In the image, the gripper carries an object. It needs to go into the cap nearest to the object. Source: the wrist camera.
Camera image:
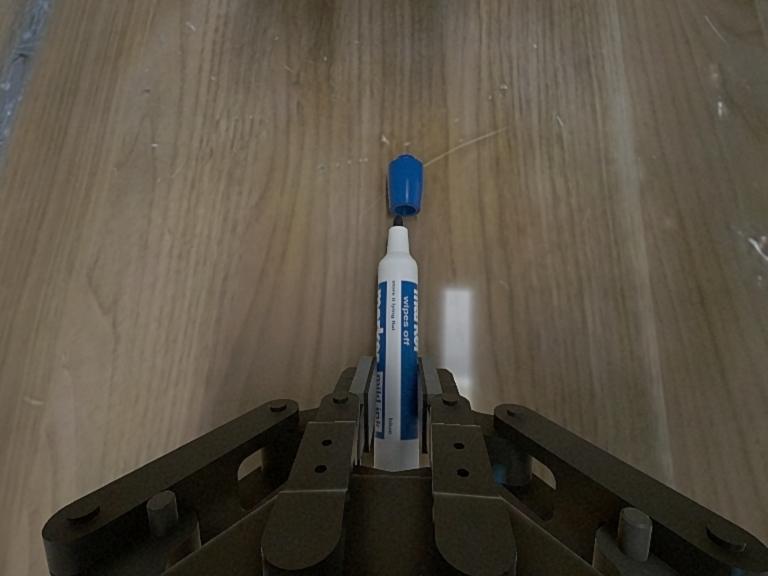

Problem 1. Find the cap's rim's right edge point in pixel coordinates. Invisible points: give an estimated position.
(416, 210)
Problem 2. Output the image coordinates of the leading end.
(397, 213)
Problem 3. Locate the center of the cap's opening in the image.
(405, 210)
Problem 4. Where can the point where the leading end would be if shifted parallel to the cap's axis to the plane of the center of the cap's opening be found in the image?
(397, 208)
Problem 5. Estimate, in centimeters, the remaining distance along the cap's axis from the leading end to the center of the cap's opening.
0.3 cm
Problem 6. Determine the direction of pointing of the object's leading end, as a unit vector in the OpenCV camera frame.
[0.02, -0.97, 0.25]
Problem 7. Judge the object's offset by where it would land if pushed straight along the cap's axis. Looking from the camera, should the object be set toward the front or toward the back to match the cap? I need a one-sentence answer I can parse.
It should be set toward the back.
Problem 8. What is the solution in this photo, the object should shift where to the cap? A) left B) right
B
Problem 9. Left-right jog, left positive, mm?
-4 mm
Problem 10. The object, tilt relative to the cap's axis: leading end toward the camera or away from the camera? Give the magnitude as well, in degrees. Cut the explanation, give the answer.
away, 1 degree
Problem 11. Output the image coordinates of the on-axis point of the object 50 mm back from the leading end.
(396, 315)
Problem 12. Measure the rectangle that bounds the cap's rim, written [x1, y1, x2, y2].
[394, 205, 415, 215]
